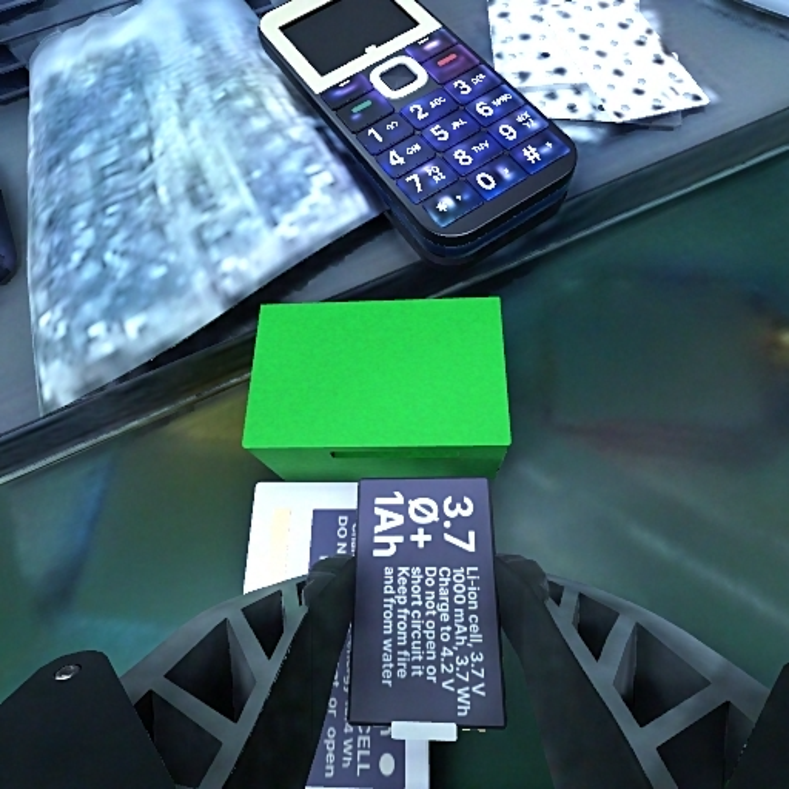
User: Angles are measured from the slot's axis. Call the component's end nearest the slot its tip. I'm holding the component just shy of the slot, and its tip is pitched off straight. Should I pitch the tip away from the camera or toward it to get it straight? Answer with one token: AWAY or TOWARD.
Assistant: TOWARD
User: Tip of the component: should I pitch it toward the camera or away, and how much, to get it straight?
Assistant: Toward, 3.3°
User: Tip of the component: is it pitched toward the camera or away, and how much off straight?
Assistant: Away, 3.3°
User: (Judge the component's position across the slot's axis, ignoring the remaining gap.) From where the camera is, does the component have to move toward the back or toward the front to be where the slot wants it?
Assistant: back
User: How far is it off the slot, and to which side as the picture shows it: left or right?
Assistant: 7.6 mm to the right
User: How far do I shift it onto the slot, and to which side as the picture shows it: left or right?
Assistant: 7.6 mm to the left
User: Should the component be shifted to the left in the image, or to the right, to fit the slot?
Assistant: It should be shifted to the left.
